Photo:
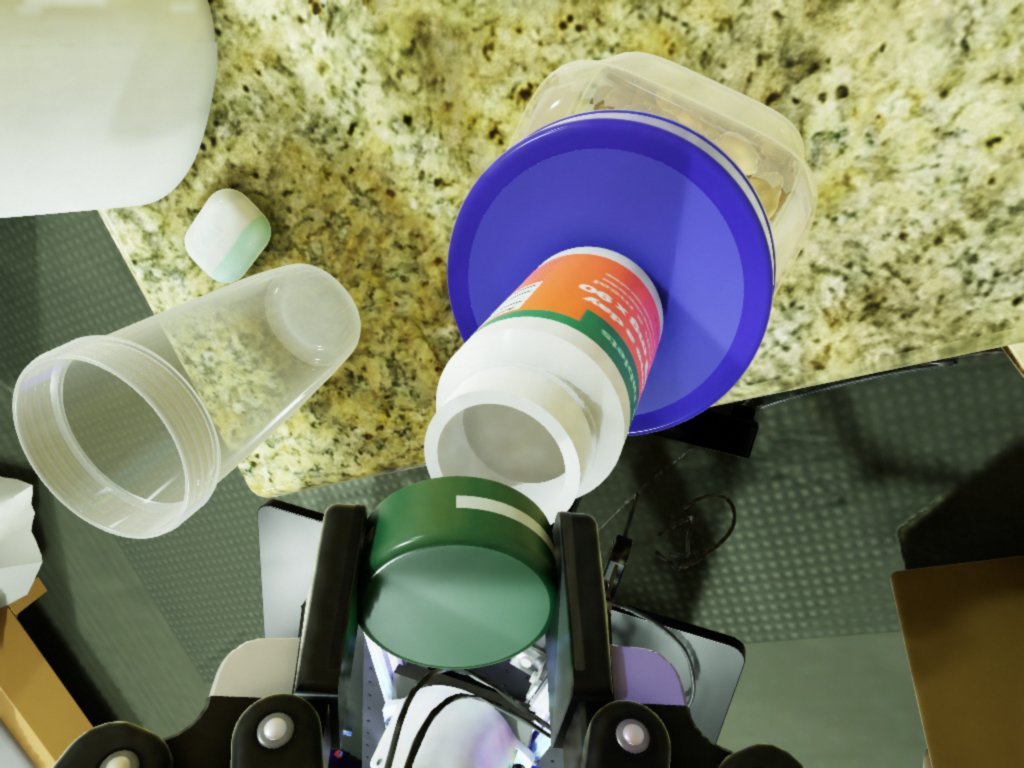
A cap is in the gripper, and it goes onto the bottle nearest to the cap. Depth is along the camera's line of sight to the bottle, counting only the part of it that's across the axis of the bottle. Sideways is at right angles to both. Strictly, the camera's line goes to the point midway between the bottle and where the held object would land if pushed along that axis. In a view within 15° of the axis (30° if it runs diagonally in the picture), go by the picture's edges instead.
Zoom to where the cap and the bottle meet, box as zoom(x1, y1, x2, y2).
zoom(310, 358, 720, 768)
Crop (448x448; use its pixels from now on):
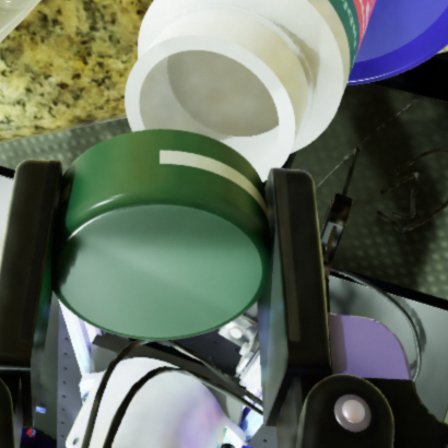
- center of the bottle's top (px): (207, 116)
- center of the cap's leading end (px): (161, 207)
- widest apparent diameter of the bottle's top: 179 px
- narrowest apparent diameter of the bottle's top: 144 px
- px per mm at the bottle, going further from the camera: 3.9
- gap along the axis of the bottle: 28 mm
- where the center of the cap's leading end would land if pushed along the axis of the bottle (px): (209, 127)
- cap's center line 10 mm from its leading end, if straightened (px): (140, 242)

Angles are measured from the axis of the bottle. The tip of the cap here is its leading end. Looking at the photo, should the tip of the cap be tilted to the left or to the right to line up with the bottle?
To the right.

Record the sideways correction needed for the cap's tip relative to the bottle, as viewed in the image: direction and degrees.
Right, 22°

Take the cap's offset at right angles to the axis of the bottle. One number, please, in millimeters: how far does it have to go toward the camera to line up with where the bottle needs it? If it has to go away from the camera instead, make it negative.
+2 mm

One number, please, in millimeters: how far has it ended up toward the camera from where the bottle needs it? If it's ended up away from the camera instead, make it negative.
-2 mm
